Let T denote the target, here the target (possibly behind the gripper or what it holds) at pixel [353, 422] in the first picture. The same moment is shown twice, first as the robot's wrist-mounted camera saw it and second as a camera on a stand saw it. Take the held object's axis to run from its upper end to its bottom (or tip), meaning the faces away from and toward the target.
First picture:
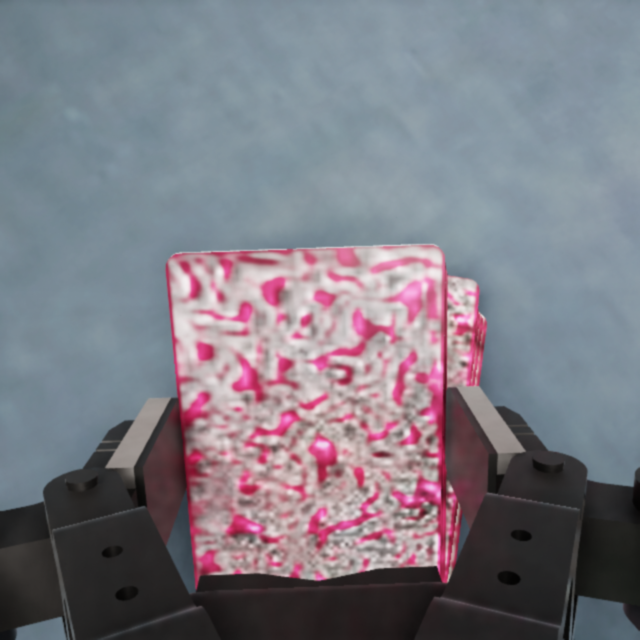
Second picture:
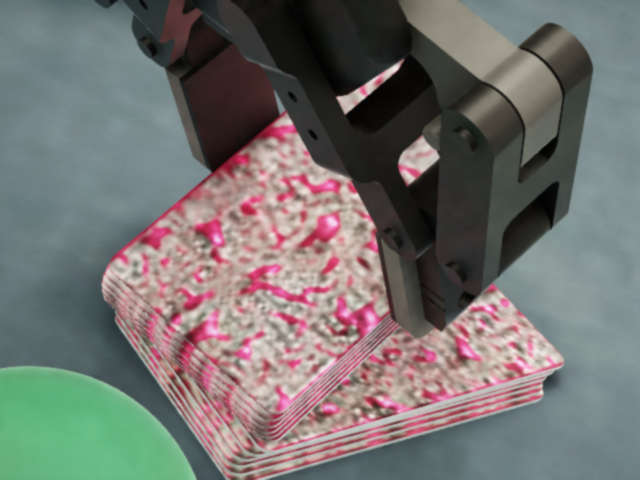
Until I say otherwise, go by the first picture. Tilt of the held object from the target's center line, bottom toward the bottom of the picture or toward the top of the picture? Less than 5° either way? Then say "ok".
up
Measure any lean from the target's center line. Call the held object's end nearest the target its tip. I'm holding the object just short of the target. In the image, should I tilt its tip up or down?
Down
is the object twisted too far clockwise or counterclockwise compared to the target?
counterclockwise
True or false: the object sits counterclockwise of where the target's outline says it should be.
True.
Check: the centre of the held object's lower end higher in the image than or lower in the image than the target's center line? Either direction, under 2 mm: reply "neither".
lower
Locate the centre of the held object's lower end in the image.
(319, 449)
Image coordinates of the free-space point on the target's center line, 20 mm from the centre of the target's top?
(357, 416)
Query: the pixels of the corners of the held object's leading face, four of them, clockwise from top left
(173, 271), (447, 258), (444, 603), (209, 615)
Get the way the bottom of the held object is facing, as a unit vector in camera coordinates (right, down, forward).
[-0.02, -0.27, 0.96]
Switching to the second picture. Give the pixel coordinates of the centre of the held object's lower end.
(321, 240)
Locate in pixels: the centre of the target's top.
(351, 325)
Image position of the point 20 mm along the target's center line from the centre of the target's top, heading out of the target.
(371, 260)
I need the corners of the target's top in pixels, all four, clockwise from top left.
(123, 283), (432, 218), (572, 366), (252, 457)
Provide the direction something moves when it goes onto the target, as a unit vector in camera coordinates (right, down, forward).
[-0.22, 0.78, 0.59]
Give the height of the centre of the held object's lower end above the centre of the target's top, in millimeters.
22 mm
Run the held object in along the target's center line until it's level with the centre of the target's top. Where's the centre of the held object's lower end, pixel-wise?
(301, 313)
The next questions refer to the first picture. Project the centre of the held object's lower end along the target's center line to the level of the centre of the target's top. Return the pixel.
(319, 453)
